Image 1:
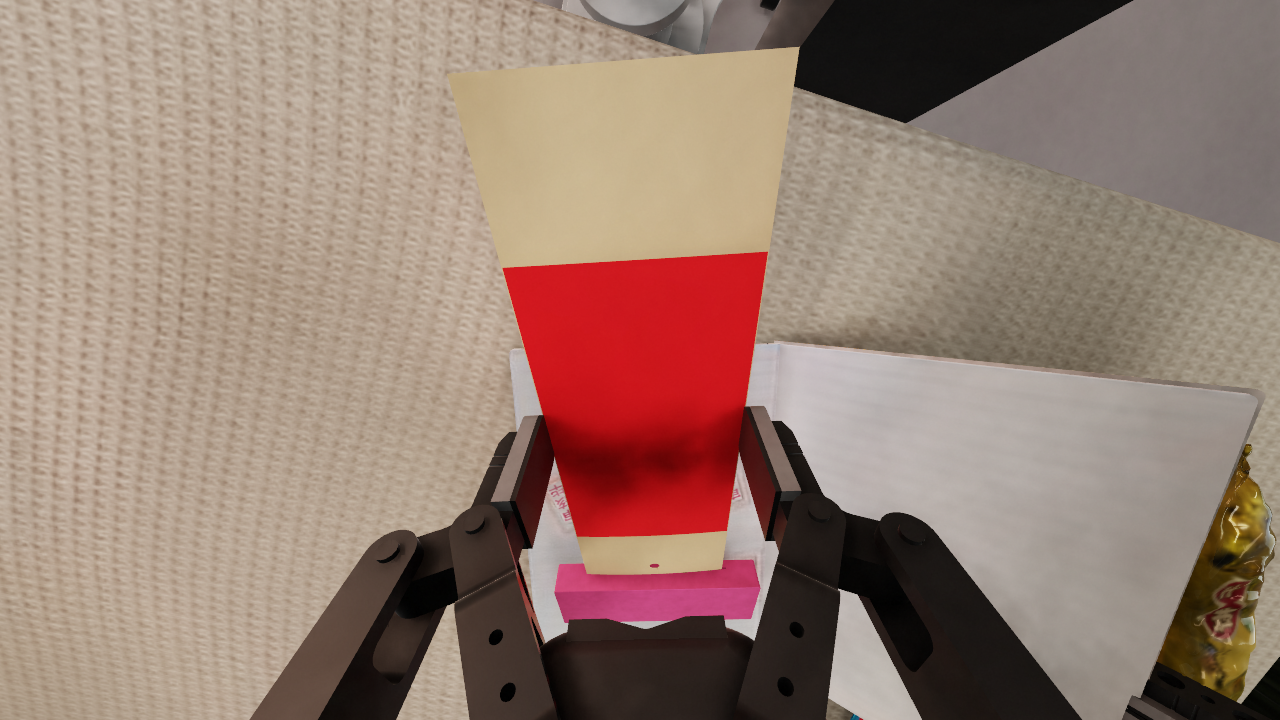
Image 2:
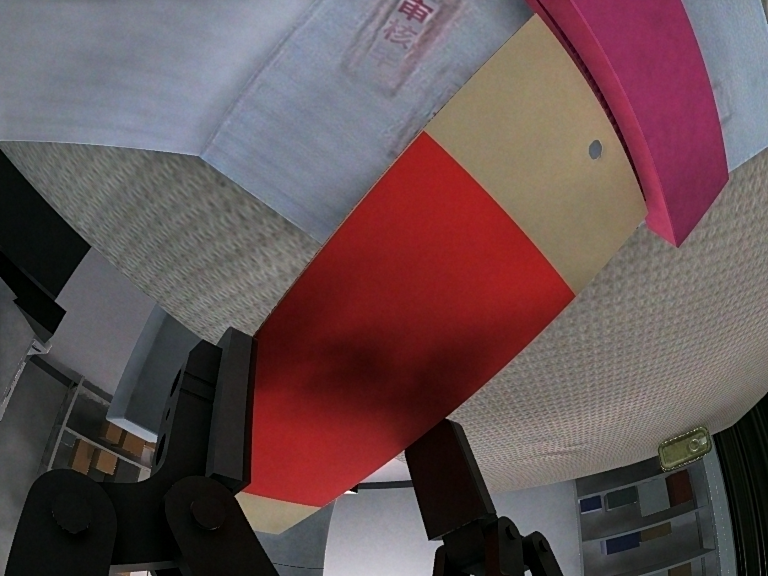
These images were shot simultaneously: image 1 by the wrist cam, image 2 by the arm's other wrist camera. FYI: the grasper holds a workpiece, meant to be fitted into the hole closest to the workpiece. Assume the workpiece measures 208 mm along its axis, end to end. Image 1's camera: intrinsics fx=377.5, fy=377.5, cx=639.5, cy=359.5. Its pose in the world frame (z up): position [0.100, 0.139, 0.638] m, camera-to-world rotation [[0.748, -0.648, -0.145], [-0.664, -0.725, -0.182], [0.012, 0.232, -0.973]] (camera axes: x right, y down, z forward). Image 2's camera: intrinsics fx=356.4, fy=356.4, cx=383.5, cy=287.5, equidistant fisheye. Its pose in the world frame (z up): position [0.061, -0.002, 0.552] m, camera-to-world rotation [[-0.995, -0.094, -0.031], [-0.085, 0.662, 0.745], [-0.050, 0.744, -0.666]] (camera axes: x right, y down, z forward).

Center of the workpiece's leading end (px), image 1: [654, 572]
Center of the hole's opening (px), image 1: [658, 571]
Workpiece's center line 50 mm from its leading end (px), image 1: [650, 517]
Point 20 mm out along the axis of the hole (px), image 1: [658, 550]
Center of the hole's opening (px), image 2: [609, 113]
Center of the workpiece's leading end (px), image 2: [612, 129]
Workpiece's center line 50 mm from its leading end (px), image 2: [483, 272]
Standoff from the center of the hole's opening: 2.7 mm
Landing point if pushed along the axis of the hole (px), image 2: [618, 122]
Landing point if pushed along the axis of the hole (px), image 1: [654, 575]
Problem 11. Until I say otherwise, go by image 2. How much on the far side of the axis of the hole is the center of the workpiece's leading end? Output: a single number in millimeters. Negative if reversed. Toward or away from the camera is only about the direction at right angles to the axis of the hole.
+0.1
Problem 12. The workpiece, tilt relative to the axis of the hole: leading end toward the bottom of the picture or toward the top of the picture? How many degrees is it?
Up, 1°
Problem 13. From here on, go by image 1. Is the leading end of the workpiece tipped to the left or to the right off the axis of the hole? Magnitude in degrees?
Right, 1°
